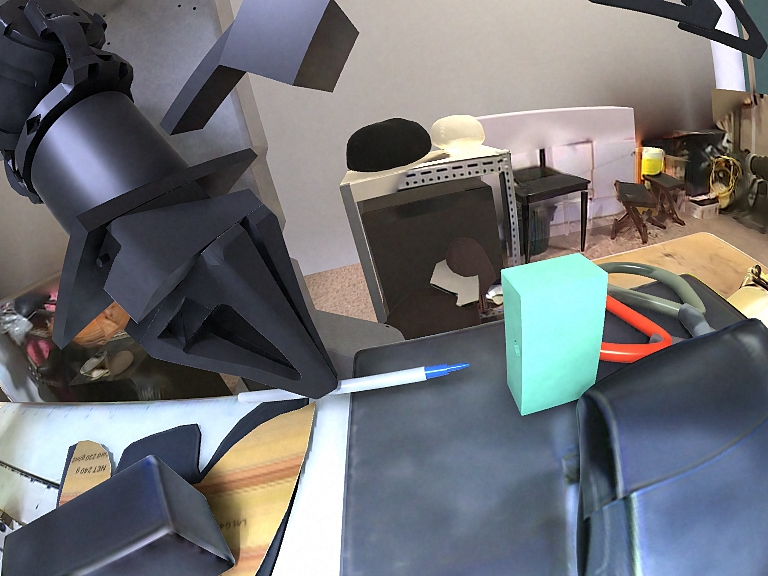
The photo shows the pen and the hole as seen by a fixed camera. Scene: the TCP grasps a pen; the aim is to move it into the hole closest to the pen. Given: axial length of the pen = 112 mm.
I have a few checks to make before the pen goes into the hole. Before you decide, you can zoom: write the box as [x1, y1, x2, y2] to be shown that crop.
[400, 240, 590, 430]
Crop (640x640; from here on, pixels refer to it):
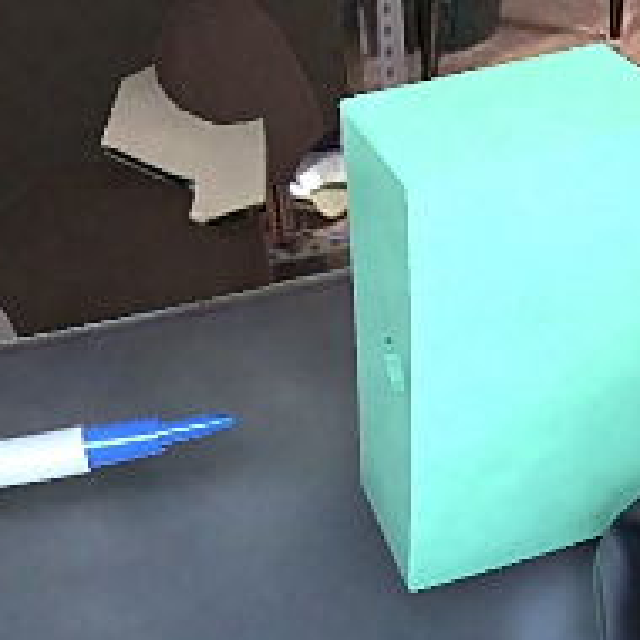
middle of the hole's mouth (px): [393, 365]
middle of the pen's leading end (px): [232, 419]
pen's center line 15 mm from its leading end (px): [111, 443]
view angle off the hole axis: 75.5 deg

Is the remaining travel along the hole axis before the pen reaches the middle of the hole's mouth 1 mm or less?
no
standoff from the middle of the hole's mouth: 21.5 mm
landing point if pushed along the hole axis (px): [401, 378]

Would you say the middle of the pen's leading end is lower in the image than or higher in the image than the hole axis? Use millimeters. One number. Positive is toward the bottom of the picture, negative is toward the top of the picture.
1.9

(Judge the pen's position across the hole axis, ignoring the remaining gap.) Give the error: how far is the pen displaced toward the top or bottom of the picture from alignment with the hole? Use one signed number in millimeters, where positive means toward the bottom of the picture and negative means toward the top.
+1.9 mm

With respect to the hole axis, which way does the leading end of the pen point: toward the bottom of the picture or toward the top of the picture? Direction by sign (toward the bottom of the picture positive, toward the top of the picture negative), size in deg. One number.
0.8

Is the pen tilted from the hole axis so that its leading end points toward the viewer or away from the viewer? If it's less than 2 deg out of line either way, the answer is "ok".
toward

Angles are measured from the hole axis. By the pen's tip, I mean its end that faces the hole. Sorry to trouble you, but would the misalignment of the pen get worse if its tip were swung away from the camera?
No
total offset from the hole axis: 3.0 mm
